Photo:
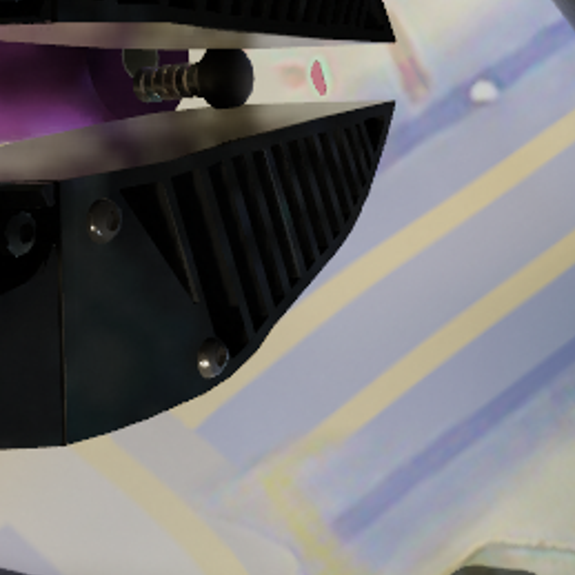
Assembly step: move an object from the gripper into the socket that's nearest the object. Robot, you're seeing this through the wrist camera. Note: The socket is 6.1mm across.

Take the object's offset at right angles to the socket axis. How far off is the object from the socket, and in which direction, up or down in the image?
3.7 mm down
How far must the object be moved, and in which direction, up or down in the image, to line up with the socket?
3.7 mm up
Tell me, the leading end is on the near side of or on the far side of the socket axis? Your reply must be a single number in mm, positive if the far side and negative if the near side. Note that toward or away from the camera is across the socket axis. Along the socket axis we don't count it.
-7.4
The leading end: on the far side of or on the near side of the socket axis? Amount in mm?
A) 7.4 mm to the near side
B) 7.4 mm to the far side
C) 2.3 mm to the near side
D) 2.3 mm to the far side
A
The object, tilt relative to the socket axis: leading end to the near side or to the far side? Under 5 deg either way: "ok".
ok
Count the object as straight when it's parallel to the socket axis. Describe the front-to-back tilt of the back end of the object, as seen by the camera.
Leaning toward the camera
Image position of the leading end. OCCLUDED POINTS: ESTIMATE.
(133, 85)
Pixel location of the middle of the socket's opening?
(140, 56)
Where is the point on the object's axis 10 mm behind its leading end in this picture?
(199, 79)
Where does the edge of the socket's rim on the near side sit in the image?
(123, 58)
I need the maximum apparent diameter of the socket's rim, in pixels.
46
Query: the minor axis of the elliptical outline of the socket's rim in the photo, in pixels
32
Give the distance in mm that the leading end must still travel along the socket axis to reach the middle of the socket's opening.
4.6 mm
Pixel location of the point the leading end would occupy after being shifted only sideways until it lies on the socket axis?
(170, 52)
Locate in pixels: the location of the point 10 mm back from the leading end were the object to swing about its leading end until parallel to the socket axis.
(202, 78)
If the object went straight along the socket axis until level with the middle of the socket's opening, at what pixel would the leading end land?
(102, 89)
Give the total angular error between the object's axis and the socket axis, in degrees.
3
